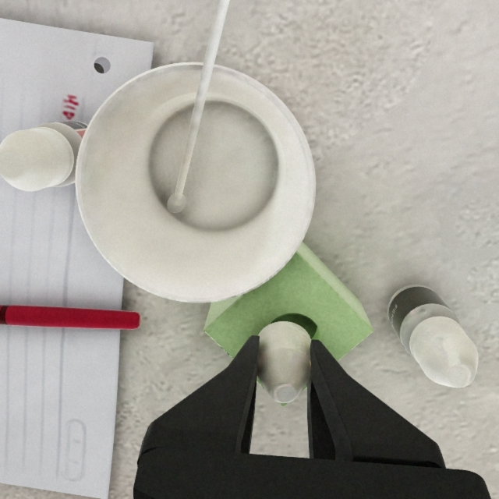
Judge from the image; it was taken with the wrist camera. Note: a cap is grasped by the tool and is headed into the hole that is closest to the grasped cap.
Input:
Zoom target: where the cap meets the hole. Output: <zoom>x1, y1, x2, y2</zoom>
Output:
<zoom>200, 250, 350, 400</zoom>
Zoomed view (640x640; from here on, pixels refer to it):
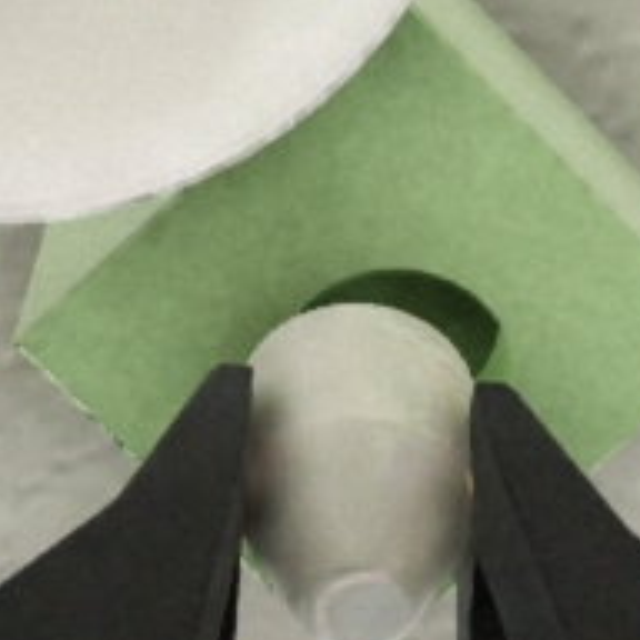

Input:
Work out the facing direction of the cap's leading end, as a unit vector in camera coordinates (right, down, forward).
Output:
[0.05, -0.46, 0.89]

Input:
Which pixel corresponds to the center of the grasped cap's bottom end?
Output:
(356, 397)

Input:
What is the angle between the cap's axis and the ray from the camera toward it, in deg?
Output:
37

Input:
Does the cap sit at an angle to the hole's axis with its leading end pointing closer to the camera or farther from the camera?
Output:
Closer

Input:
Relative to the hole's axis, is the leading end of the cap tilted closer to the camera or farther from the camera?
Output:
Closer

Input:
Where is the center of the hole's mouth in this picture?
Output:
(394, 382)

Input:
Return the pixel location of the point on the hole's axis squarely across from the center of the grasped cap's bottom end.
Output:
(396, 399)

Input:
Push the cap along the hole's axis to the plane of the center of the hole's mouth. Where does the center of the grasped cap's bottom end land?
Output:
(355, 379)

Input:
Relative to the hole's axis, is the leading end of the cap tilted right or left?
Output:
Right

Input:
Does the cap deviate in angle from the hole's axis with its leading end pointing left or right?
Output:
Right

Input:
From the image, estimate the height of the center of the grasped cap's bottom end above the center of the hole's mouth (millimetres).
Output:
3.7

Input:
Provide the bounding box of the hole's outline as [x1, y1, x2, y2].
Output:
[274, 268, 515, 492]

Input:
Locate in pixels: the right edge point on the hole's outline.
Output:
(515, 372)
